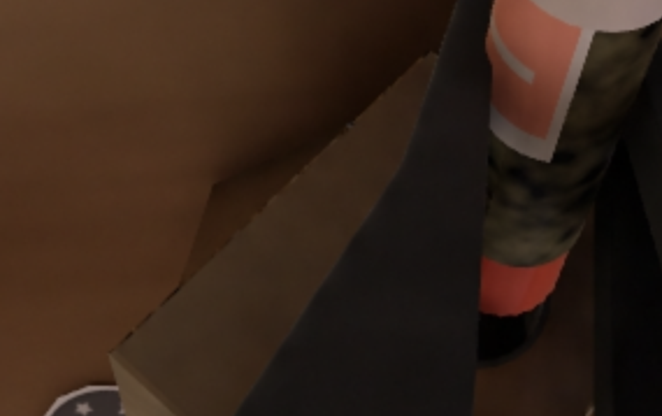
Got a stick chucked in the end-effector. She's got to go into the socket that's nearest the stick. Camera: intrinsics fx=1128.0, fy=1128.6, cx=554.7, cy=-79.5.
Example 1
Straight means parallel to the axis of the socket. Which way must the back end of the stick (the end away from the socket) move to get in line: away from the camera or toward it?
Toward it
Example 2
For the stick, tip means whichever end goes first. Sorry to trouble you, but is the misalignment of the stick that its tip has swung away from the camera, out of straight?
No
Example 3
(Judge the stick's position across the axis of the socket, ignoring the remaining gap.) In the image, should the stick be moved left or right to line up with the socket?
Left
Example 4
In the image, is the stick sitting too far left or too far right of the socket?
Right
